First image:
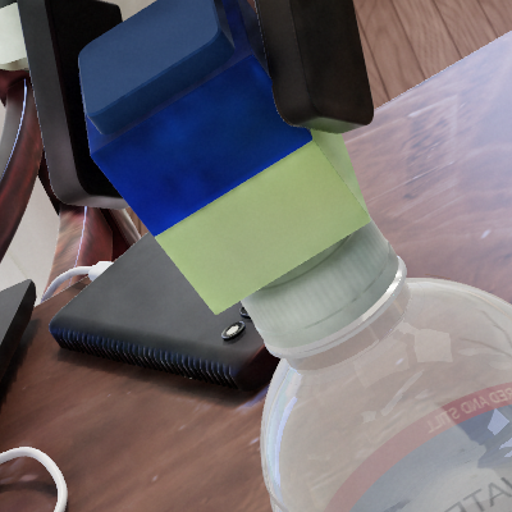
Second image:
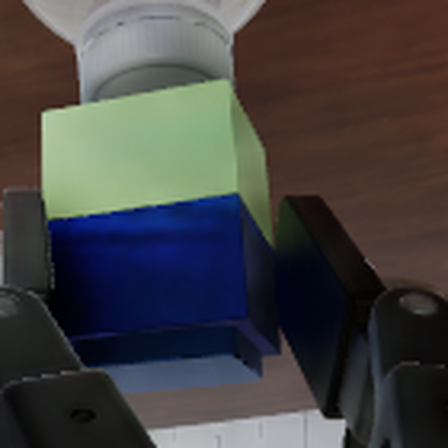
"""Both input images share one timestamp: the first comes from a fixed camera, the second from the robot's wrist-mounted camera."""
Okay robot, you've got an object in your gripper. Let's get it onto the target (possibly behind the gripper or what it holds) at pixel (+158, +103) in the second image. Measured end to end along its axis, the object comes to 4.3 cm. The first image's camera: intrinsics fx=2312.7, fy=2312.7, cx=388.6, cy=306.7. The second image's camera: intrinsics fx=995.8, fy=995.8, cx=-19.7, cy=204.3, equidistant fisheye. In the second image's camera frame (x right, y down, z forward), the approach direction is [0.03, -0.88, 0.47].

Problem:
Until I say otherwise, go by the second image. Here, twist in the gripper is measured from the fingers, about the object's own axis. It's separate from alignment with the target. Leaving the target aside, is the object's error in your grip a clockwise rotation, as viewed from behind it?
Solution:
No

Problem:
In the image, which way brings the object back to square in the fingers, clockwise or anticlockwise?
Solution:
clockwise

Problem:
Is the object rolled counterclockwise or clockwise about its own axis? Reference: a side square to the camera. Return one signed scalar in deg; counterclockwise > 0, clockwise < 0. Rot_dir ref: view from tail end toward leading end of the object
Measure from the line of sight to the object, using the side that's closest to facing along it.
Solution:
+15

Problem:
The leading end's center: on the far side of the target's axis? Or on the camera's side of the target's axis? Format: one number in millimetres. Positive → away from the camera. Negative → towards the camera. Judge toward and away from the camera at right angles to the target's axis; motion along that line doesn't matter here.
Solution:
0

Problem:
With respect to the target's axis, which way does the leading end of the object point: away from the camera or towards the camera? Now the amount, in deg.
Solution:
towards, 8°

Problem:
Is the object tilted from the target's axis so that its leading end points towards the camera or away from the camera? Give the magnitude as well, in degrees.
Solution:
towards, 8°

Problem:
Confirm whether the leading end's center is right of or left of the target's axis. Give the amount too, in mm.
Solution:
0 mm
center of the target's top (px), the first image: x=298, y=247
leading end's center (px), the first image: x=281, y=223
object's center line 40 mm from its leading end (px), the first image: x=156, y=56
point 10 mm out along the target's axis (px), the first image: x=269, y=203
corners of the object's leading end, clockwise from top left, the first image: x=196, y=225, x=342, y=136, x=372, y=221, x=215, y=316
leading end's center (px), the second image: x=159, y=131
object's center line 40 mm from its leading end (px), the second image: x=170, y=358
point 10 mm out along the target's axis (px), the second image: x=161, y=152
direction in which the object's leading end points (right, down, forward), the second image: [0.01, -0.94, 0.34]
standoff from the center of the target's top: 6 mm
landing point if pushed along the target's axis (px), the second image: x=157, y=105
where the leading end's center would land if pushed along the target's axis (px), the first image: x=296, y=248
